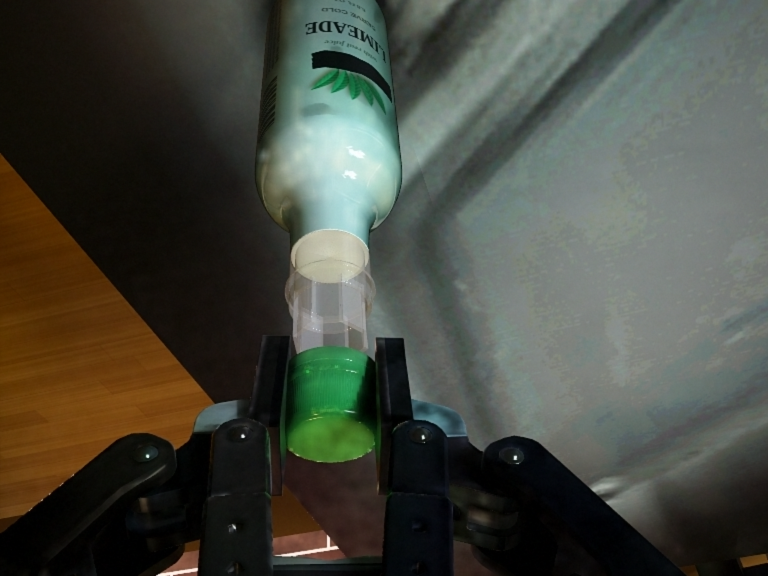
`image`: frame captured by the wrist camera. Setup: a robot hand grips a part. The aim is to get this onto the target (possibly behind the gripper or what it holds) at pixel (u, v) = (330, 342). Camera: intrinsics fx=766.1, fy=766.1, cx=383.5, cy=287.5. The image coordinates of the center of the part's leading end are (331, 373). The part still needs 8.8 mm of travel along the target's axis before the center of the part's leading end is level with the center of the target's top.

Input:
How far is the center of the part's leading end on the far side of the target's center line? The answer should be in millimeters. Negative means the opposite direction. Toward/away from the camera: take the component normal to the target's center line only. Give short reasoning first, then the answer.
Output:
Leading end at (331, 373), target at (330, 342)
Gap along the axis ≈ 8.8 mm
Pushed straight on, it lands at (331, 347)
Its miss has a component of 4.5 px farther from the camera
Scale that way ≈ 2.26 px/mm
Offset = 4.5 / 2.26 = 2.0 mm
So: 2.0

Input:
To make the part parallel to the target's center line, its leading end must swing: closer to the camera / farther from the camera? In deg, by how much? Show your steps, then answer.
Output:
Leading end at (331, 373)
10 mm back along its center line: (331, 406)
If it were straight, that would be at (331, 406)
The difference has a component of 0.1 px farther from the camera
At about 2.16 px/mm, that's 0.1 / 2.16 = 0.0 mm
Its rear end leans asin(0.0 / 10) = 0° that way
So: 0°

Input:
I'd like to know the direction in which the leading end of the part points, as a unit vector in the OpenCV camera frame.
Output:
[-0.05, -0.75, 0.66]

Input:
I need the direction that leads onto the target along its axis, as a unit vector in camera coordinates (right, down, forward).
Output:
[-0.06, -0.75, 0.66]

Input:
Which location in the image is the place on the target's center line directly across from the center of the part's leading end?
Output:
(331, 369)

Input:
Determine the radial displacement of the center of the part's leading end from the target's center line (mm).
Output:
2.0 mm
